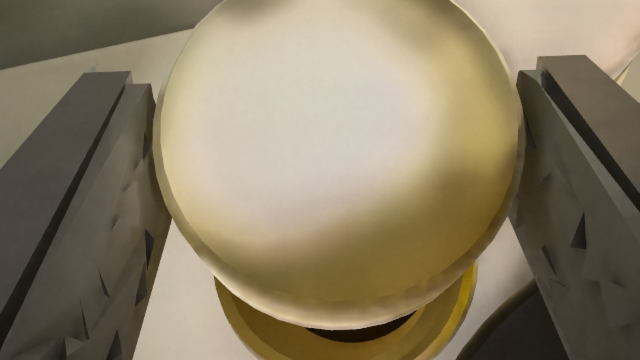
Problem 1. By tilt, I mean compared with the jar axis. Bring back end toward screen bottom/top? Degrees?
Toward screen bottom, 9°
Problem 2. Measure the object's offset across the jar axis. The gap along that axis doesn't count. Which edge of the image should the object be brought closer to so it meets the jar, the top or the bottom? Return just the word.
bottom
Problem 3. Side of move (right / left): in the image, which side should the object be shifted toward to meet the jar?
Left
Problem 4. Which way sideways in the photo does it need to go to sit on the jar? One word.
left
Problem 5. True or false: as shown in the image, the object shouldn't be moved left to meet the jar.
False
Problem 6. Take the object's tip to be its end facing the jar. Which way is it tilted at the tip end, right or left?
left
